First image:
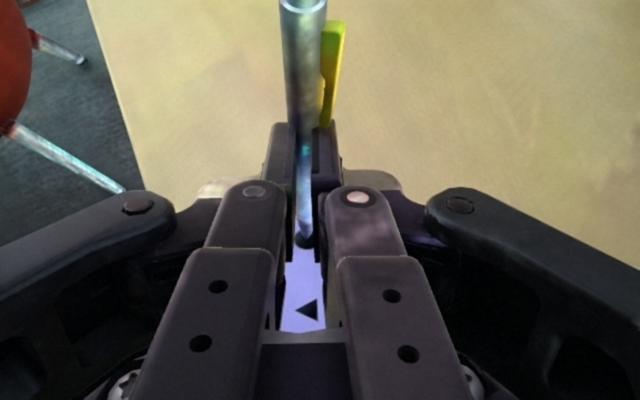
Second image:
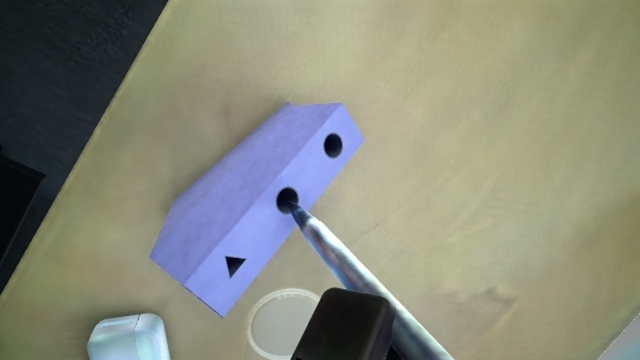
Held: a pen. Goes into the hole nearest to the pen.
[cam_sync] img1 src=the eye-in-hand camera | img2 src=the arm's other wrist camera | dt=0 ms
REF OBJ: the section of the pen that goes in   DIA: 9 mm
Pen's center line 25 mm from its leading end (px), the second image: (308,225)
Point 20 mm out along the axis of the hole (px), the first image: (307,208)
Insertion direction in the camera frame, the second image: [-0.63, -0.10, 0.77]

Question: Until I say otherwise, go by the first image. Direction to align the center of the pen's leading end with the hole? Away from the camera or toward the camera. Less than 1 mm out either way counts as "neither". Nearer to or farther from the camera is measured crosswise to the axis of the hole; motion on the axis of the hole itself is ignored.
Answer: neither
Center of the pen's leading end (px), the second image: (287,201)

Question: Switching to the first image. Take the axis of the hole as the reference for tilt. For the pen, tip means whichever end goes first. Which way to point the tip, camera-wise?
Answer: Toward the camera.
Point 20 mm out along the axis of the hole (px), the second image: (315,207)

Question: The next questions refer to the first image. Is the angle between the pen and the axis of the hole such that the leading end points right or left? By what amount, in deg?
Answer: 0°
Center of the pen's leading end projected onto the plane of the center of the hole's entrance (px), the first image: (306,240)
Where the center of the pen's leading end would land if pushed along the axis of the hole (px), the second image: (286,200)
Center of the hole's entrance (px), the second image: (287,200)
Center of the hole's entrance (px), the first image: (307,239)
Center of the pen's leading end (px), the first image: (306,238)

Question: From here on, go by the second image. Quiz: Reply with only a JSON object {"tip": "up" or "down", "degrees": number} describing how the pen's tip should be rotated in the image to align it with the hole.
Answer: {"tip": "down", "degrees": 16}

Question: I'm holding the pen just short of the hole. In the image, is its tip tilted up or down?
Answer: Up
